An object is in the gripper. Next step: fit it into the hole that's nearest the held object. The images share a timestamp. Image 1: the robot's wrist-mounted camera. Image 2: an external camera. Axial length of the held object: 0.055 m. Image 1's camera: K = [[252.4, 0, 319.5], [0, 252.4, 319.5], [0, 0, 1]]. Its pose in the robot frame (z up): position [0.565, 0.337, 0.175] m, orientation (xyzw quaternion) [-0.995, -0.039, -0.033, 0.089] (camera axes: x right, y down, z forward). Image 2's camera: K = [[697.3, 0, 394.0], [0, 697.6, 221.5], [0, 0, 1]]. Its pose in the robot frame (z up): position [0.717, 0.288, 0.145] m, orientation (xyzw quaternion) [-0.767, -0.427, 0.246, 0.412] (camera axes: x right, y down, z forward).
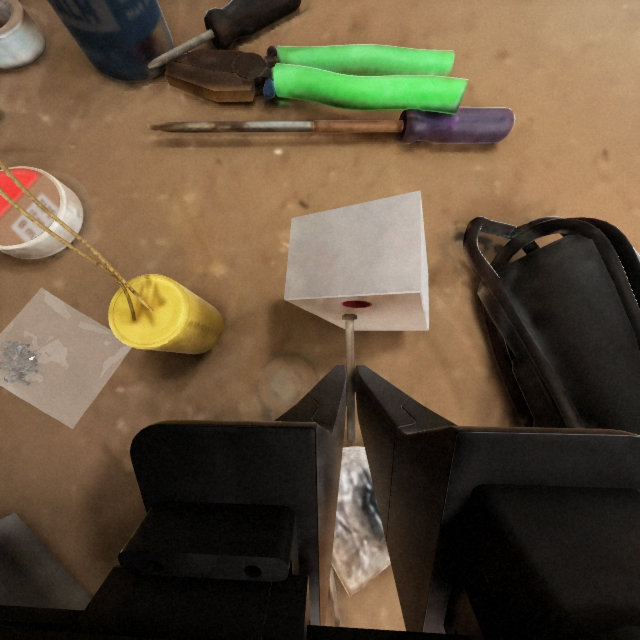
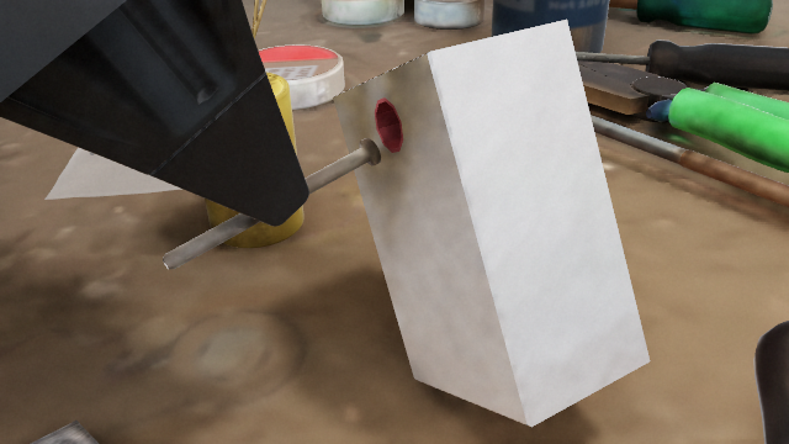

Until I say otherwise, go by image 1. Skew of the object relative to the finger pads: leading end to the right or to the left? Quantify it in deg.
1 degree left

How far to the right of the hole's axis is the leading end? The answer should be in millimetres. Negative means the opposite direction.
-2.6

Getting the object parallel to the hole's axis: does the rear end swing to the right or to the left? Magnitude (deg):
3 degrees left

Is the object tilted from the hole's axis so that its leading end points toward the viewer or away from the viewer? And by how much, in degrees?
11 degrees toward

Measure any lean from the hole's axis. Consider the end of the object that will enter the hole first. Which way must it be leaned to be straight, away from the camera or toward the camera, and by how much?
Away from the camera, 11°

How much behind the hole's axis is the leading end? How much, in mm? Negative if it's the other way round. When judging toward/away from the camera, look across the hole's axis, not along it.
5.5

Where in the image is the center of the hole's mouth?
(356, 304)

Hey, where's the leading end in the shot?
(349, 313)

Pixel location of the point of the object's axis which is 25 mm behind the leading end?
(350, 371)

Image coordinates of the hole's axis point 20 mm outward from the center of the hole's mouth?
(354, 353)

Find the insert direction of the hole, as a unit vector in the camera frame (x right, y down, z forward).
[0.07, -0.98, 0.18]

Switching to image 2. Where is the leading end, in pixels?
(375, 148)

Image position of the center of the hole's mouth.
(388, 125)

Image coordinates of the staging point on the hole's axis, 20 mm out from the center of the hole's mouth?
(311, 147)

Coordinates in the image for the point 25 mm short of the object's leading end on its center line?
(287, 197)

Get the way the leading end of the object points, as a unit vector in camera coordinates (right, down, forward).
[0.79, -0.48, 0.39]

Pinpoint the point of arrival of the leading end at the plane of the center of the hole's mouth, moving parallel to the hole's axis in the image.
(385, 145)

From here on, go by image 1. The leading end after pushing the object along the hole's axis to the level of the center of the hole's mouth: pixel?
(349, 307)

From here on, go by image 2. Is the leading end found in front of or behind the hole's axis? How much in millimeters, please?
4.2 mm behind

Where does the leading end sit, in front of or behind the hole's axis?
behind
